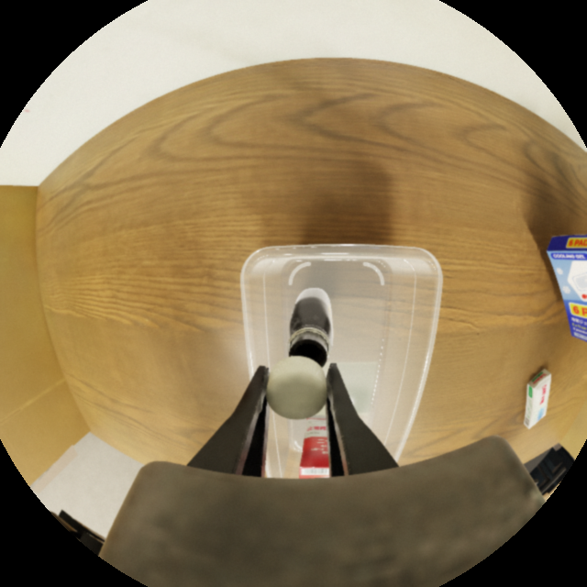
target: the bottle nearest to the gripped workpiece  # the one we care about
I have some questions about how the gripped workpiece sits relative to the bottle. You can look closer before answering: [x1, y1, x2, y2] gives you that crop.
[250, 310, 370, 430]
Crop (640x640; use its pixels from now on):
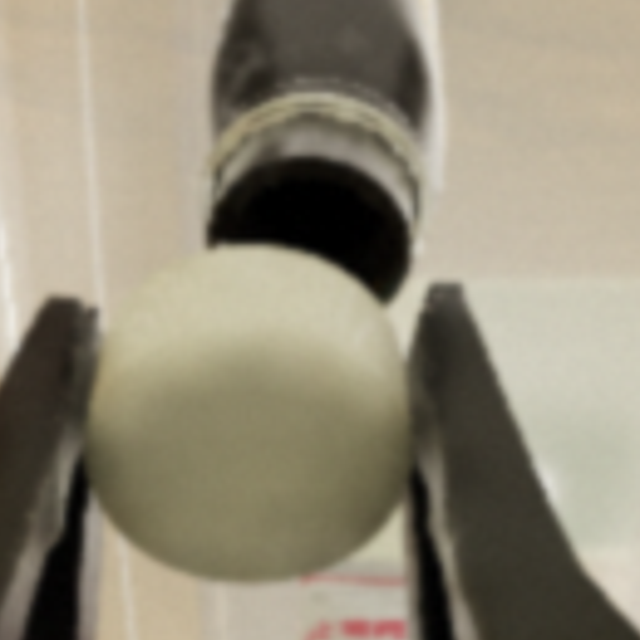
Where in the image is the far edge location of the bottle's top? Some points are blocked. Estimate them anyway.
(290, 336)
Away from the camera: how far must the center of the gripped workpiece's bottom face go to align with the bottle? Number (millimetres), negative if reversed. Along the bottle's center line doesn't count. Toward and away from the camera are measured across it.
0
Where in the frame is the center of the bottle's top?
(307, 251)
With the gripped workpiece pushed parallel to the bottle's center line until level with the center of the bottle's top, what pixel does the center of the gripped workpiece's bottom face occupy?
(279, 250)
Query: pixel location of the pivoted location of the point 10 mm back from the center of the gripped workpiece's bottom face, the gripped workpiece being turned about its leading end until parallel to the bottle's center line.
(237, 437)
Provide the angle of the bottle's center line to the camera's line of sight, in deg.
29
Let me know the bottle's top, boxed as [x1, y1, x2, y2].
[204, 157, 413, 338]
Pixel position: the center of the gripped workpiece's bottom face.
(251, 377)
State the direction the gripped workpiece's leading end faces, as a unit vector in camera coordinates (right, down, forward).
[0.04, -0.18, 0.98]
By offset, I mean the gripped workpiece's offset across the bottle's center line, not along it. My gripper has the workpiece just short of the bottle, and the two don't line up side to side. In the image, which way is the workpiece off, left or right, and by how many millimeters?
Left, 3 mm
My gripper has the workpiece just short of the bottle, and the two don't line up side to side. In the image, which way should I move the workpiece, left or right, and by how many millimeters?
Right, 3 mm
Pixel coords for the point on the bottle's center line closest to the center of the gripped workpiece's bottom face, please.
(285, 379)
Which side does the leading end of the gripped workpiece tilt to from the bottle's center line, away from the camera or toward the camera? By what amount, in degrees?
3° away
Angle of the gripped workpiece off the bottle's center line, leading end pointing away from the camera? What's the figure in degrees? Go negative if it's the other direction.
3
